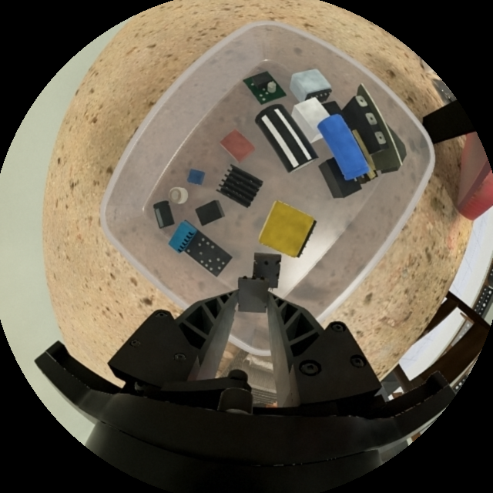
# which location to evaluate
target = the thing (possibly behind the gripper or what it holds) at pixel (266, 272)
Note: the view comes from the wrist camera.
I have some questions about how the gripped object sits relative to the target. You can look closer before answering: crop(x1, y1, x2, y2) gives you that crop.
crop(210, 220, 320, 330)
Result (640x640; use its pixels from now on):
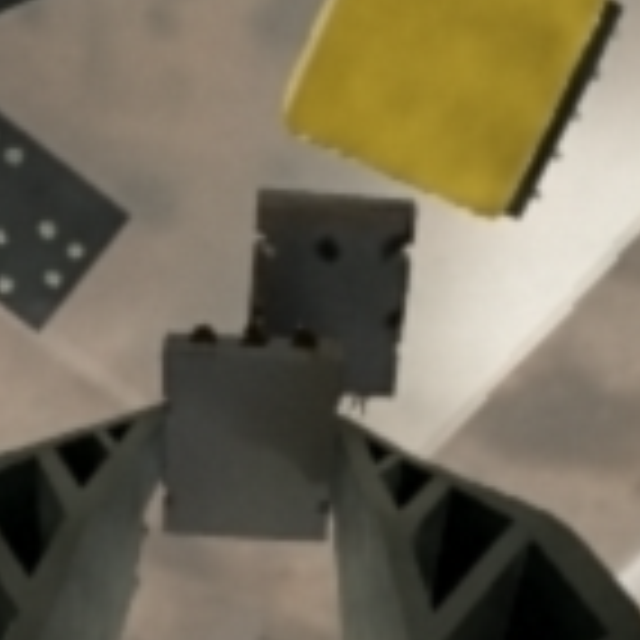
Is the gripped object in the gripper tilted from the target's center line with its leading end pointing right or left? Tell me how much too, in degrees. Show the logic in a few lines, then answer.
Leading end at (250,430)
10 mm back along its center line: (245,481)
If it were straight, that would be at (244,474)
The difference has a component of 1.8 px right
At about 9.29 px/mm, that's 1.8 / 9.29 = 0.2 mm
Its tail end leans asin(0.2 / 10) = 1° that way, so its leading end points left
So: 1 degree left
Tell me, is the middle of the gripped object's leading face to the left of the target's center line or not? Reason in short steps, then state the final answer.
Leading end at (250,430), target at (328,302)
Gap along the axis ≈ 13.1 mm
Pushed straight on, it lands at (257,380)
Its miss has a component of 64.6 px left
Scale that way ≈ 7.97 px/mm
Offset = 64.6 / 7.97 = 8.1 mm
So: yes
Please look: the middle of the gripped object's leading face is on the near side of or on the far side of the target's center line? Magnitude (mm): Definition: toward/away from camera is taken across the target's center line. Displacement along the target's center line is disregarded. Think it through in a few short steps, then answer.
Leading end at (250,430), target at (328,302)
Gap along the axis ≈ 13.1 mm
Pushed straight on, it lands at (257,380)
Its miss has a component of 82.8 px to the far side
Scale that way ≈ 7.24 px/mm
Offset = 82.8 / 7.24 = 11.4 mm
So: 11.4 mm to the far side
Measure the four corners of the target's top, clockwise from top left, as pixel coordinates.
(255,196), (419,209), (395,400), (241,388)
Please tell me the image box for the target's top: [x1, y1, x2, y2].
[241, 196, 419, 400]
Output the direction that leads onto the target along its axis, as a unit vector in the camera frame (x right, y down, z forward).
[0.10, -0.24, 0.97]
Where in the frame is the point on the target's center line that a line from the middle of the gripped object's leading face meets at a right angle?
(328,346)
